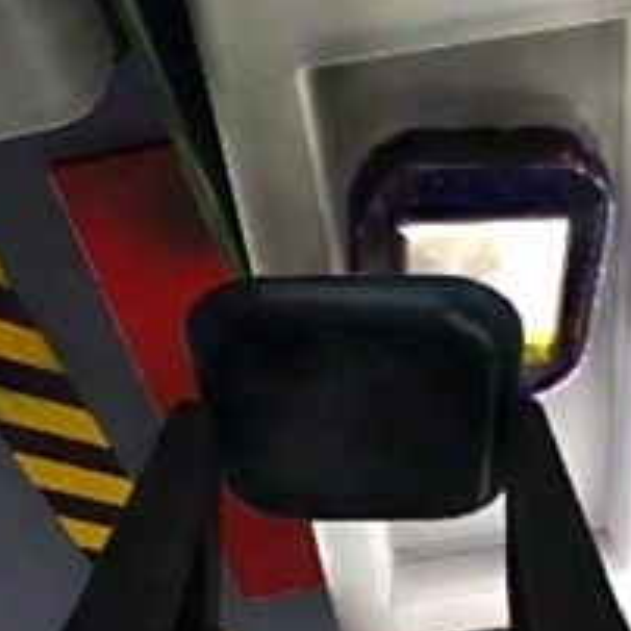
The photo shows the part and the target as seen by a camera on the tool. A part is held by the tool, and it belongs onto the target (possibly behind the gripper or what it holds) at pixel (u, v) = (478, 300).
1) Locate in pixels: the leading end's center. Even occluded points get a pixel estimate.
(360, 406)
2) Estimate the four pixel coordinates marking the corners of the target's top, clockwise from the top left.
(388, 224), (577, 213), (557, 366), (390, 378)
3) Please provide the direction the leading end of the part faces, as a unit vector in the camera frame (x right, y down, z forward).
[0.00, -0.81, 0.59]
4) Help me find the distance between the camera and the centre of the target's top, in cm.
17.5 cm
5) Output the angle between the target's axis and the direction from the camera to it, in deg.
40°
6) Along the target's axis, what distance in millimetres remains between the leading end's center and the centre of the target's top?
32.9 mm
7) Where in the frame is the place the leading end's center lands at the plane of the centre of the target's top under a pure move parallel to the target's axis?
(343, 245)
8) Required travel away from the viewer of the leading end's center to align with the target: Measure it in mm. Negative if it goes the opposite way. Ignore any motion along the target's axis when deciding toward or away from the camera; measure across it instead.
+14.3
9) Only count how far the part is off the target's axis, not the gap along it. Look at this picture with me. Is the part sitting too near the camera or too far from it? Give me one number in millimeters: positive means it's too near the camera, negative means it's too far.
+14.3 mm
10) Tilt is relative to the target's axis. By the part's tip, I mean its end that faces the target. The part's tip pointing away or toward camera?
toward
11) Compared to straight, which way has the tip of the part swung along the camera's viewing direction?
Toward the camera
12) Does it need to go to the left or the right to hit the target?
right
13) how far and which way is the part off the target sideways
18.1 mm left
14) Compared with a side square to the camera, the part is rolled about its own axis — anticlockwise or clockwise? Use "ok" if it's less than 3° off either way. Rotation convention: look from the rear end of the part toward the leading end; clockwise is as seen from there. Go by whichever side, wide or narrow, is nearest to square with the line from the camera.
Anticlockwise
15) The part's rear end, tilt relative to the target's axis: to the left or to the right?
Left
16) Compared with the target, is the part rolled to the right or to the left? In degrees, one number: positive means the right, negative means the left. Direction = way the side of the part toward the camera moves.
-2
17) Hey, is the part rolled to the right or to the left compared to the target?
Left
